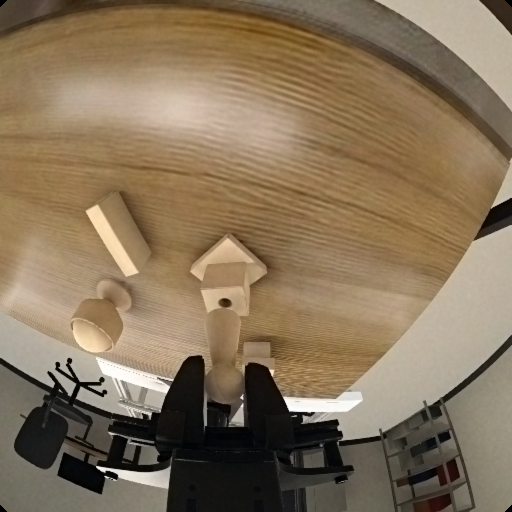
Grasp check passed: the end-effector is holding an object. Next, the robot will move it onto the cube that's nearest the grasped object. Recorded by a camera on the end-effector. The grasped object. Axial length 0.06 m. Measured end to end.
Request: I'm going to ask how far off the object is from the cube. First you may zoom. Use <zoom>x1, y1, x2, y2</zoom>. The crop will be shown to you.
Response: <zoom>140, 230, 340, 430</zoom>
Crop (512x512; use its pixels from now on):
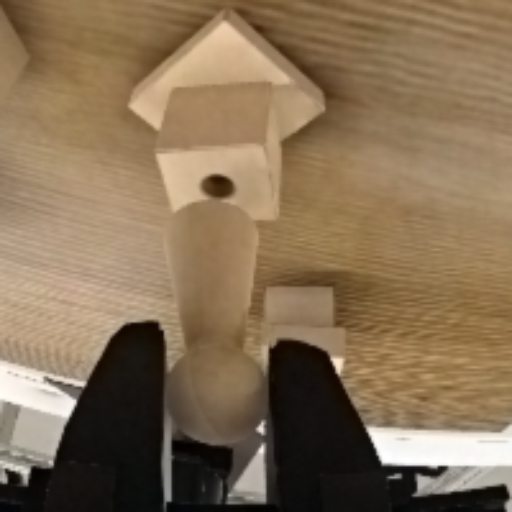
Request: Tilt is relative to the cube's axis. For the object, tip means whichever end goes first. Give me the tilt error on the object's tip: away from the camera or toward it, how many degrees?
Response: Away from the camera, 11°
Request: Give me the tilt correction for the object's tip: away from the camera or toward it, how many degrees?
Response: Toward the camera, 11°
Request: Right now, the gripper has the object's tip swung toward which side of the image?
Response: Left
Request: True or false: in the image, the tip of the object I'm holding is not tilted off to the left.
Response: False
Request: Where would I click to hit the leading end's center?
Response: (210, 237)
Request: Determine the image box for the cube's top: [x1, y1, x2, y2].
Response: [151, 144, 279, 224]
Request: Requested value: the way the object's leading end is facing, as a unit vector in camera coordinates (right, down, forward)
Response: [-0.13, -0.40, 0.91]
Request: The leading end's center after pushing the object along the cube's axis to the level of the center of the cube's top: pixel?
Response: (217, 186)
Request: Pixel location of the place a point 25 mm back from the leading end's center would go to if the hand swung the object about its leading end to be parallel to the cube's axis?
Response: (199, 317)
